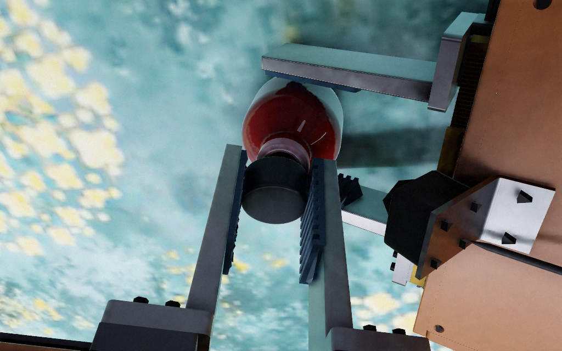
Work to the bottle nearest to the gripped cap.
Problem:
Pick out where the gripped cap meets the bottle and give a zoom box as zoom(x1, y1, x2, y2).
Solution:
zoom(210, 120, 320, 230)
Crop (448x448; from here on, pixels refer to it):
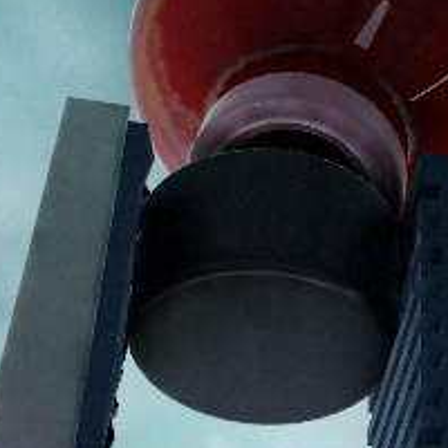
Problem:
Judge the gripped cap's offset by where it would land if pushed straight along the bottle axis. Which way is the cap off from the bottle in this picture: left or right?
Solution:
left
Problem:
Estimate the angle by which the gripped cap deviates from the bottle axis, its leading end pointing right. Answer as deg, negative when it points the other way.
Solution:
-10
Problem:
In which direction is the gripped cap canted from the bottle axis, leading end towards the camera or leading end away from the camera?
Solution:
towards
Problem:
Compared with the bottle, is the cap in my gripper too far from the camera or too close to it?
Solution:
It's too far from the camera.
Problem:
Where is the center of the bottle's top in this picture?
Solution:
(293, 196)
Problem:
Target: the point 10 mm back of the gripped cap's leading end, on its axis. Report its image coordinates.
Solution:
(262, 319)
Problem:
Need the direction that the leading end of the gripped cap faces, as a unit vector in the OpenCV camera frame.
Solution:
[0.05, -0.75, 0.66]
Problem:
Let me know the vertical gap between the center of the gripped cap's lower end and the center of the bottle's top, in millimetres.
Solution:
4.3
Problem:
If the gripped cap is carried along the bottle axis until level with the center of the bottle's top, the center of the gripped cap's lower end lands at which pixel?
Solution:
(276, 215)
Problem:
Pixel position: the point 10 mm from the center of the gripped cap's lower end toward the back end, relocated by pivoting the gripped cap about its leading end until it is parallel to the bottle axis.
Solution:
(250, 297)
